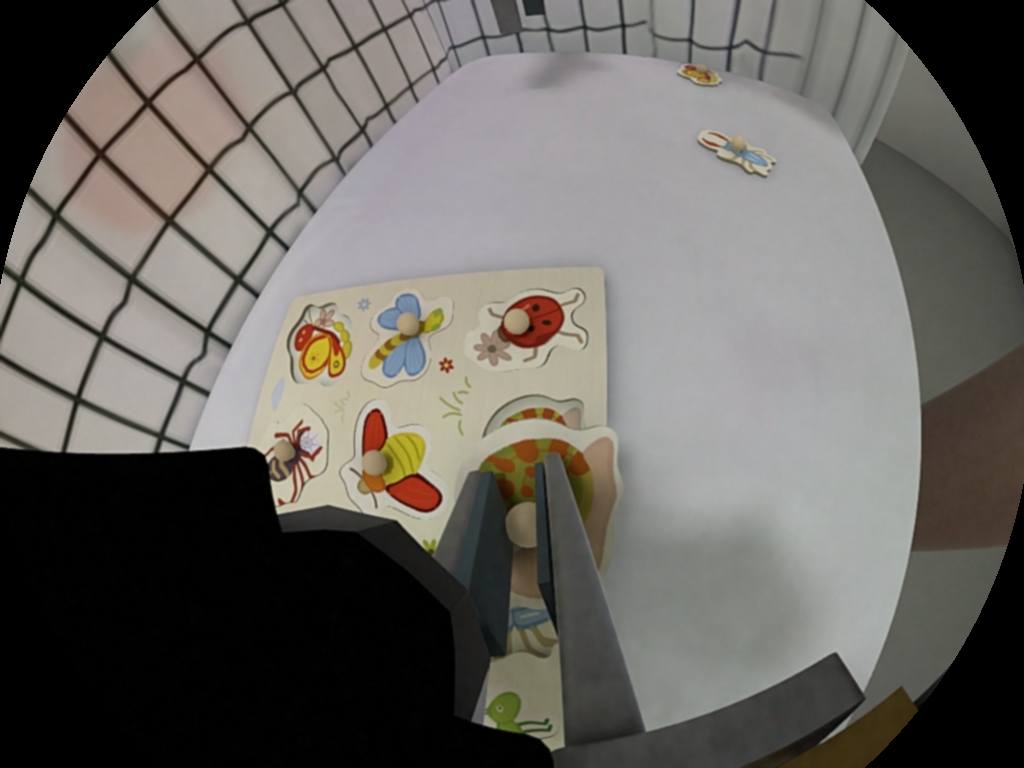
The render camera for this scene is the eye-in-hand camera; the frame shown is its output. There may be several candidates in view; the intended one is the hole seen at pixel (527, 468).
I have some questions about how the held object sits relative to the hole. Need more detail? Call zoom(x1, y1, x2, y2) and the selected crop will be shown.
zoom(380, 328, 820, 768)
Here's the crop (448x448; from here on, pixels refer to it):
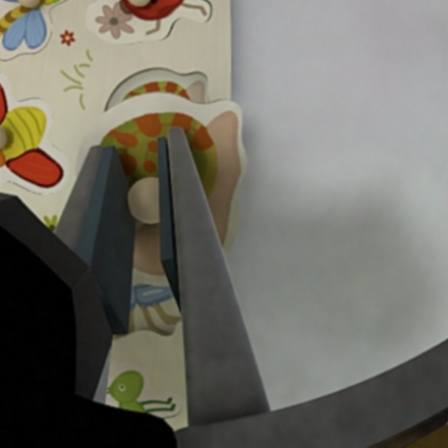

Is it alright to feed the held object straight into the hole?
No. Swing the held object's tail end 5° left and 21° up in the image, pivoting on its leading end. Move the held object 8.3 mm left and 25.9 mm up in the image. Then guide it straight in.

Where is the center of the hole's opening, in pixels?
[150, 142]

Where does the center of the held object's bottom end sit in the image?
[153, 206]

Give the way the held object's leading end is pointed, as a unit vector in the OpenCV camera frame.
[0.10, -0.01, 0.99]

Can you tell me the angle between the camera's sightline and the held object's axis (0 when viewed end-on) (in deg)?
24

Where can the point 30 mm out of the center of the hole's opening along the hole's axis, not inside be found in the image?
[137, 131]

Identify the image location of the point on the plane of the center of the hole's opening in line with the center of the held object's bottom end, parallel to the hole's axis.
[170, 201]

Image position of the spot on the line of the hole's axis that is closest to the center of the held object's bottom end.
[126, 122]
